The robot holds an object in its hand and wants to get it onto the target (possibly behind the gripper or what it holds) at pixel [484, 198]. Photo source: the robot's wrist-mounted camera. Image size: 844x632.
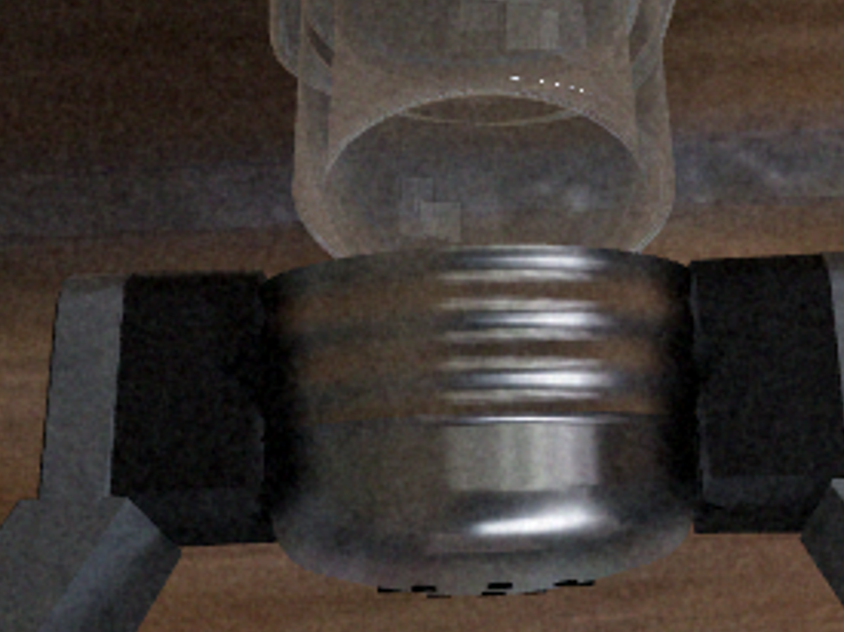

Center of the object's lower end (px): (476, 288)
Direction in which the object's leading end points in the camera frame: [-0.04, -0.97, 0.24]
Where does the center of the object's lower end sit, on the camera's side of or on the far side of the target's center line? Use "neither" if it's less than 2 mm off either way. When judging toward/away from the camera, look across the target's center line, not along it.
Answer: neither
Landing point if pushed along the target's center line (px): (474, 196)
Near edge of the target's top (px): (482, 72)
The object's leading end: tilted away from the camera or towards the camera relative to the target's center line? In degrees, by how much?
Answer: 23 deg towards
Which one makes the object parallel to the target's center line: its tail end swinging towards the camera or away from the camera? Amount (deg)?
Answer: 23 deg towards
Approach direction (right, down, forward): [-0.02, -0.80, 0.60]
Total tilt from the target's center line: 23 deg
